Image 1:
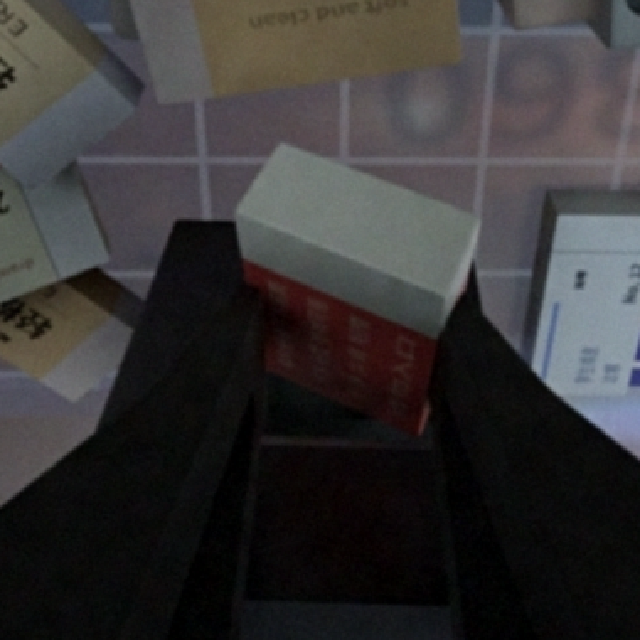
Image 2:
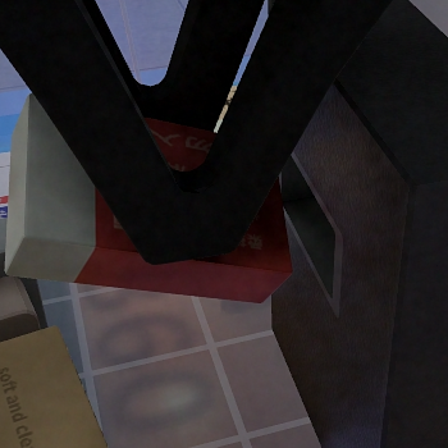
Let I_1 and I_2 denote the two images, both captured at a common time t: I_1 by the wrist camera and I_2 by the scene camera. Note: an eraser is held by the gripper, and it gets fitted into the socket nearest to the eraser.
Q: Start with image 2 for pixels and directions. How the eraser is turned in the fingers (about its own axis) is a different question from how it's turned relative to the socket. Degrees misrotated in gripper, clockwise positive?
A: +25°

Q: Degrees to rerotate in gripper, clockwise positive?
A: -25°

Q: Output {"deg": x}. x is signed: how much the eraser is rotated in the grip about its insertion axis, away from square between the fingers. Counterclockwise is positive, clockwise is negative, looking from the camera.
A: {"deg": -25}

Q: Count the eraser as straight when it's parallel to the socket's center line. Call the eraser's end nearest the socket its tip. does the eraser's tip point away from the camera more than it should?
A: yes

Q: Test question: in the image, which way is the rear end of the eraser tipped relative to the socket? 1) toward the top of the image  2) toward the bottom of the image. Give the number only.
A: 1

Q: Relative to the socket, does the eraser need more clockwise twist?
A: No.

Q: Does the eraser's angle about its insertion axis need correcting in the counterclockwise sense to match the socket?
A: Yes.

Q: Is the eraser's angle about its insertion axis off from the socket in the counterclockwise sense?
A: No.
